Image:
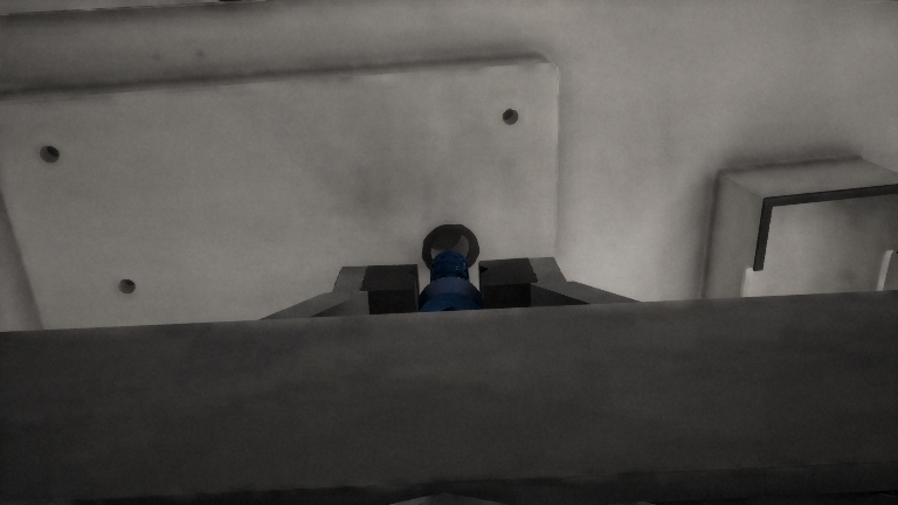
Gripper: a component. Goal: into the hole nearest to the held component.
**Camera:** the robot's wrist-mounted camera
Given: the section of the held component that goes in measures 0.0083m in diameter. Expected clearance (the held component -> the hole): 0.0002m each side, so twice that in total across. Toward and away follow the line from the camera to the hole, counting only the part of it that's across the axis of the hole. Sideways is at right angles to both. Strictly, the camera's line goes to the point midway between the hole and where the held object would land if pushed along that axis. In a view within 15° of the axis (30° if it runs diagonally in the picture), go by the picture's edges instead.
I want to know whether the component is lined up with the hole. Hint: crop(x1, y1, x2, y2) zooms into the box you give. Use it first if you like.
crop(380, 210, 510, 340)
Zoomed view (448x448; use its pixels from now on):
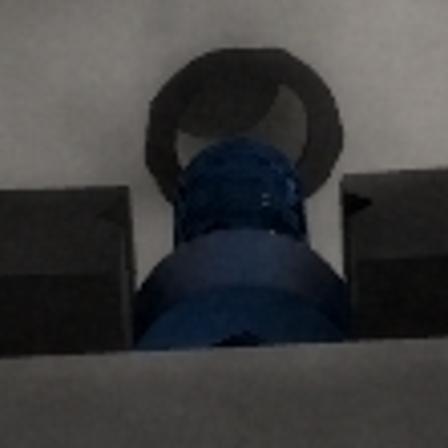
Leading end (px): [239, 196]
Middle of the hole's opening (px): [243, 138]
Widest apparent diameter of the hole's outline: 137 px
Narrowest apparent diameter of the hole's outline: 124 px
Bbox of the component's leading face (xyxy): [174, 134, 304, 257]
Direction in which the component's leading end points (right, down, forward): [0.00, -0.34, 0.94]
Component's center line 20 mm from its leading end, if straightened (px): [301, 344]
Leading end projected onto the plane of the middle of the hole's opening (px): [229, 173]

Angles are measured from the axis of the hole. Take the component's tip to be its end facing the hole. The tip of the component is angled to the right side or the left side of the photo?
It is angled to the right side.

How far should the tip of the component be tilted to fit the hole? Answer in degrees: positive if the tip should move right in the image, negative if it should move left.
-7.8°

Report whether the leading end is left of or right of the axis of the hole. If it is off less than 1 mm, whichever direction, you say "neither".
Left

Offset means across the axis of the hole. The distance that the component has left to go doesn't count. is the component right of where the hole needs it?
no

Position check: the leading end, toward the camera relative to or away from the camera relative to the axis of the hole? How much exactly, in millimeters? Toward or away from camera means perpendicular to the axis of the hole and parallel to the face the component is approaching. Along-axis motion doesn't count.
Away, 2 mm

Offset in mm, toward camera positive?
-2 mm

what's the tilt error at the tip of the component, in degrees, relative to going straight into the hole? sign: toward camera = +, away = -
-7.1°
